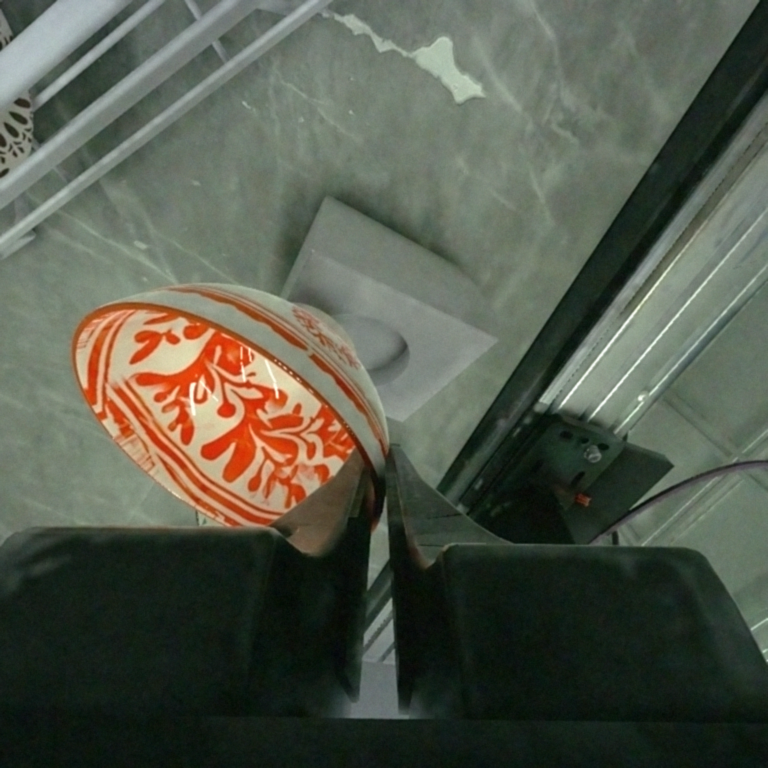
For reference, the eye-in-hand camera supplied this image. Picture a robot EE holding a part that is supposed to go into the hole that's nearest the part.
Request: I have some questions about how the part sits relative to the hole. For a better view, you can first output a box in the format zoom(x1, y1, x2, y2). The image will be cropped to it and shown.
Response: zoom(150, 200, 520, 570)
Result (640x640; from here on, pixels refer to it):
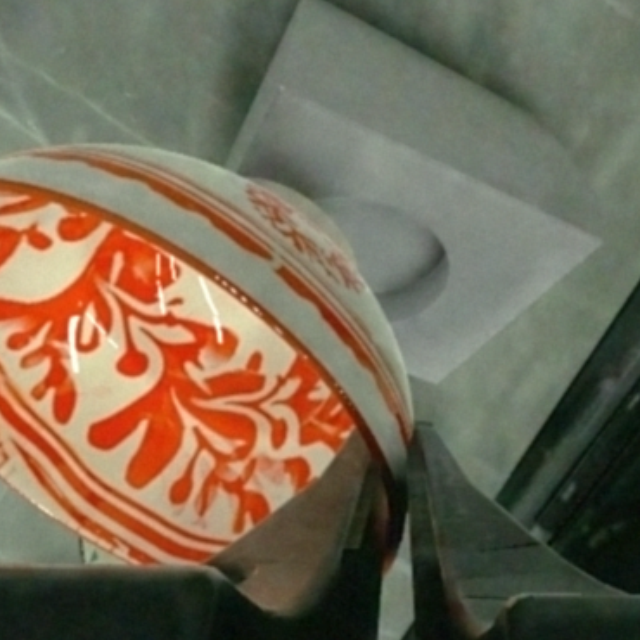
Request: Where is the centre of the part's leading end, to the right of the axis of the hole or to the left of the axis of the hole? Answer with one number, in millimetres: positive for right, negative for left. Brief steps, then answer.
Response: Leading end at (275, 258), hole at (353, 268)
Gap along the axis ≈ 8.5 mm
Pushed straight in, it lands at (280, 234)
Its miss has a component of 76.7 px left
Scale that way ≈ 3.71 px/mm
Offset = 76.7 / 3.71 = 20.7 mm
=> -20.7
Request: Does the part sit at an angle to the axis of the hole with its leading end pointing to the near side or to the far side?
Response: far side
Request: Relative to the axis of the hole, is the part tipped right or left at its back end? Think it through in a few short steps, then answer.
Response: Leading end at (275, 258)
50 mm back along its center line: (165, 392)
If it were straight, that would be at (239, 430)
The difference has a component of 77.9 px left
At about 4.82 px/mm, that's 77.9 / 4.82 = 16.2 mm
Its back end leans asin(16.2 / 50) = 19° that way, so its leading end points right
=> left
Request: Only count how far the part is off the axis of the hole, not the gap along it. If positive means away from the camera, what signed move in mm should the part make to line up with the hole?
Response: +8.7 mm
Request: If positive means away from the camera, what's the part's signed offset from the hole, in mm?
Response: -8.7 mm
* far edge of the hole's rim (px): (340, 323)
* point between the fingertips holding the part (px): (395, 415)
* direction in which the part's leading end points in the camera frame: [0.34, -0.62, 0.71]
